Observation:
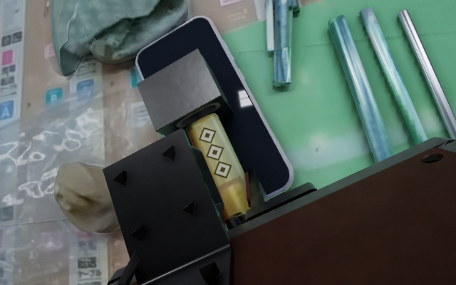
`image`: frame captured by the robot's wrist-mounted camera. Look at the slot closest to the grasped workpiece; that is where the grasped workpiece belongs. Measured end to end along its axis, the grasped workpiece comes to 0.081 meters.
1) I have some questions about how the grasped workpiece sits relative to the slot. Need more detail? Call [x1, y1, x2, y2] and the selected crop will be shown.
[100, 50, 300, 250]
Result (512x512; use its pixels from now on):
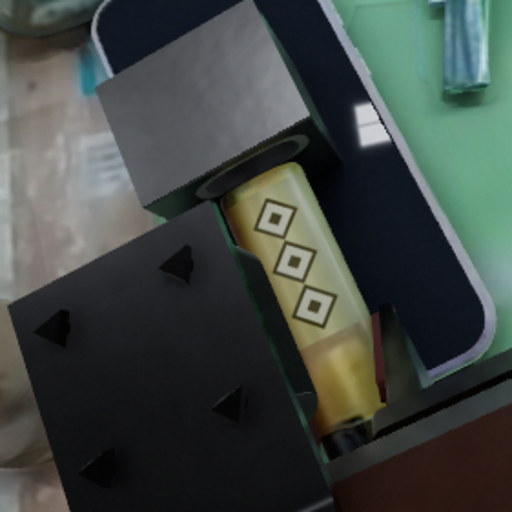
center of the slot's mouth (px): [252, 167]
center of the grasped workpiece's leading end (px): [258, 181]
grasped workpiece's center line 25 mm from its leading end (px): [295, 263]
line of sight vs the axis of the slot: 66°
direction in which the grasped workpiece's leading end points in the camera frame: [-0.41, -0.88, 0.24]
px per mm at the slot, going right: 3.8
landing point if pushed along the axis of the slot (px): [256, 175]
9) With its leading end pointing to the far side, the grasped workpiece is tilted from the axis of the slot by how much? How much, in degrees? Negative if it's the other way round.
-2
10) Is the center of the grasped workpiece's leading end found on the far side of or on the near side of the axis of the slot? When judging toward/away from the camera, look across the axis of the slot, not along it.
far side
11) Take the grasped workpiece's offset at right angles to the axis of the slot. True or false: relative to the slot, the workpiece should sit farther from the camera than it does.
False
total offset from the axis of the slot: 6 mm
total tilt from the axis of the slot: 2°
